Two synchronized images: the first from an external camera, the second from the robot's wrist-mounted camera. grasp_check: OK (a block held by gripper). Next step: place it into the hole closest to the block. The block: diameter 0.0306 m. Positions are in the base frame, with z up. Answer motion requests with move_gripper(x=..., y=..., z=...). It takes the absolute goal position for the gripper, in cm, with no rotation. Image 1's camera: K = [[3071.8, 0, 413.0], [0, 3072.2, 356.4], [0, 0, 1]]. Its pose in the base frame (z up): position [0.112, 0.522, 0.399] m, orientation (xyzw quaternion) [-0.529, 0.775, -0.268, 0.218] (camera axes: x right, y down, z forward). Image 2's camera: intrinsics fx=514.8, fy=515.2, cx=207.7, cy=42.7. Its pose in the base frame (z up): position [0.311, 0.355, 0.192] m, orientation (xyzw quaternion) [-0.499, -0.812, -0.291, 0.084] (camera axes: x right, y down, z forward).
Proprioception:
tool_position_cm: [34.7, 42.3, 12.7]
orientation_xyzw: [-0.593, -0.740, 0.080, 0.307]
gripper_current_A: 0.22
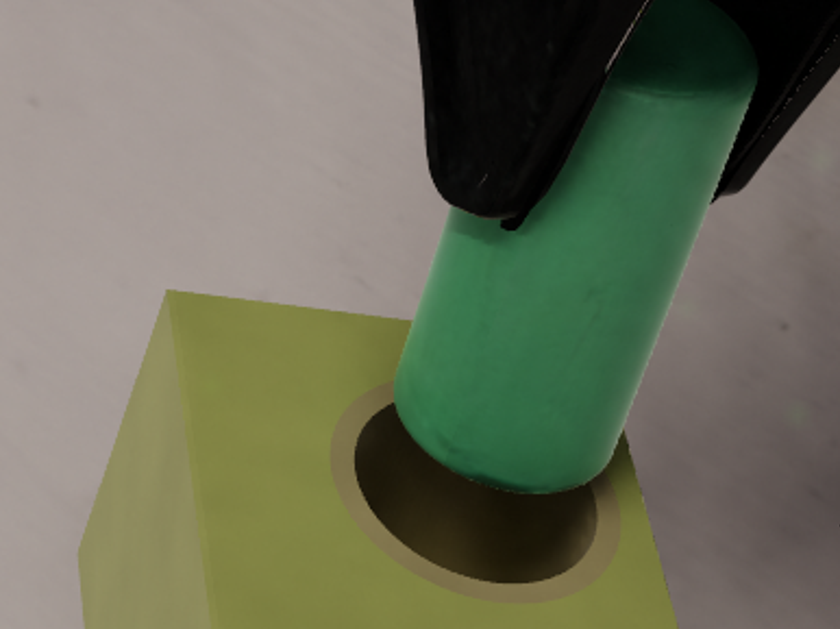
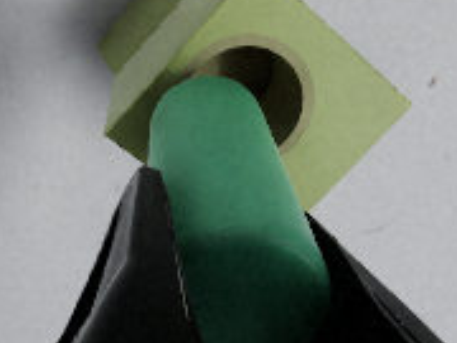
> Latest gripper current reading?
0.22 A

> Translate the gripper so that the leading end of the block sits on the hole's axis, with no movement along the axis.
move_gripper(x=33.8, y=42.9, z=13.0)
